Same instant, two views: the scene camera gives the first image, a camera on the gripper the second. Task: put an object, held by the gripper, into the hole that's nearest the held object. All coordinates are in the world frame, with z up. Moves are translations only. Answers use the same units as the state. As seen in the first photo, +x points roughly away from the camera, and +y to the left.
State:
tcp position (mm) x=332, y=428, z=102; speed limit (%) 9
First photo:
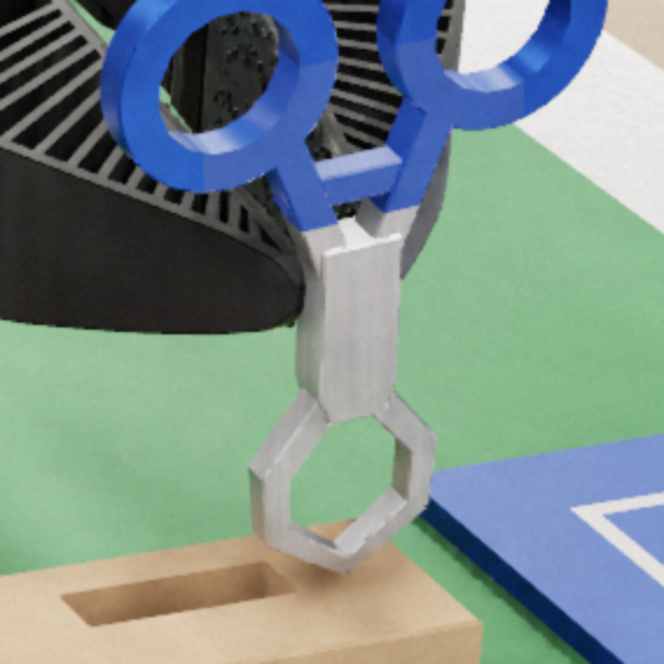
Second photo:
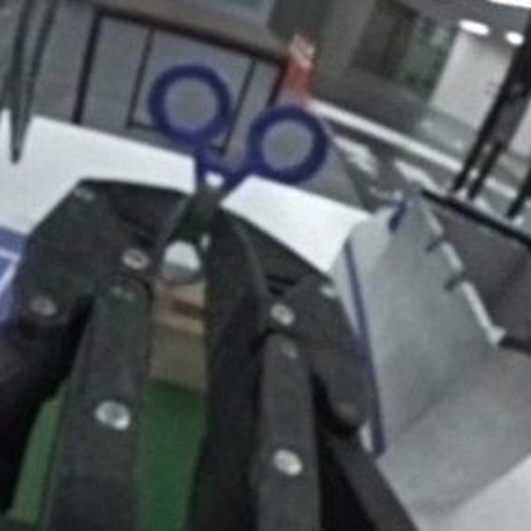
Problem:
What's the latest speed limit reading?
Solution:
9%
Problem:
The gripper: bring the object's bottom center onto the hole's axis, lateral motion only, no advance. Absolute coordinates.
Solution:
x=329, y=446, z=102
